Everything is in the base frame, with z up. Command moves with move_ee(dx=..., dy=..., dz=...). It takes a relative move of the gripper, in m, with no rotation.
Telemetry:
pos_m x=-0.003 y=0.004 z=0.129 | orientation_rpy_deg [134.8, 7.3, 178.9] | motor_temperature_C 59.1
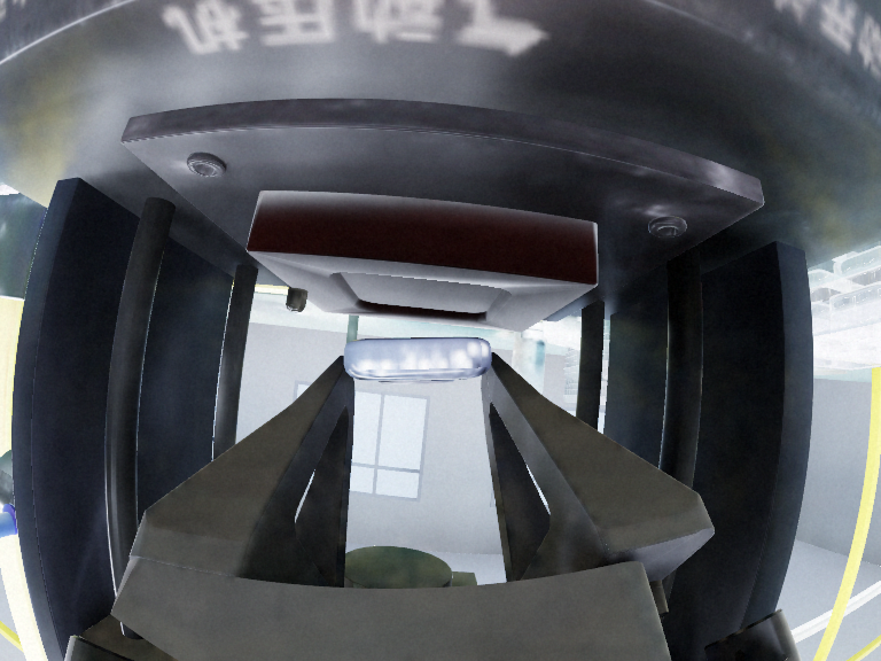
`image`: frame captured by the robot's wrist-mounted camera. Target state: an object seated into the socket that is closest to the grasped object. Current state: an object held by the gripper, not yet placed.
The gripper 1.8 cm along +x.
move_ee(dx=0.018, dy=0.000, dz=0.000)
